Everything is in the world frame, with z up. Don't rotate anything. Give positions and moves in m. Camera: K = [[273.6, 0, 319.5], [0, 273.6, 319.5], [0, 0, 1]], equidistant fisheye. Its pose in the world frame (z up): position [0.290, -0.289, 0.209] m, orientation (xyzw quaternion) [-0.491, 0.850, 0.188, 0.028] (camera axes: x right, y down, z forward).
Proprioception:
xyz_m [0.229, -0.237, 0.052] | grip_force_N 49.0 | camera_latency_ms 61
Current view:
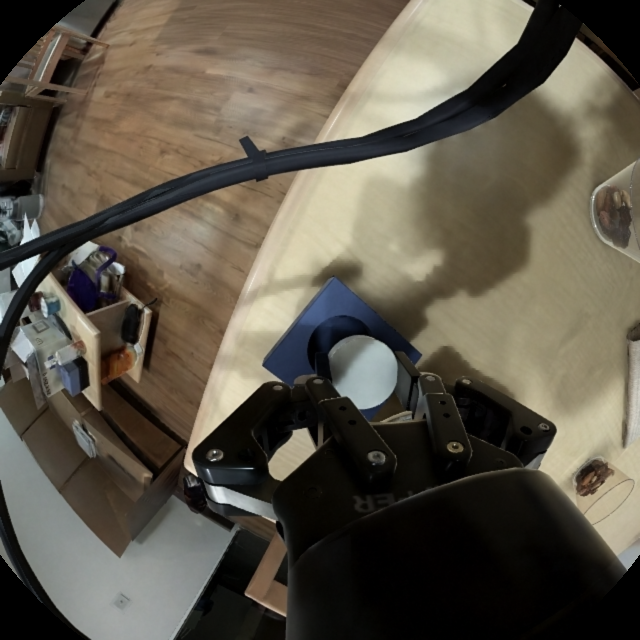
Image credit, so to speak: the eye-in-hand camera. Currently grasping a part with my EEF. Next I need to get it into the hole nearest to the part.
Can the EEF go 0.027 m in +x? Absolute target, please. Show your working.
Now at [0.229, -0.237, 0.052]
Move by [0.027, 0.000, 0.000]
x: 0.229 + 0.027 = 0.256
y: -0.237 + 0.000 = -0.237
z: 0.052 + 0.000 = 0.052
Answer: [0.256, -0.237, 0.052]
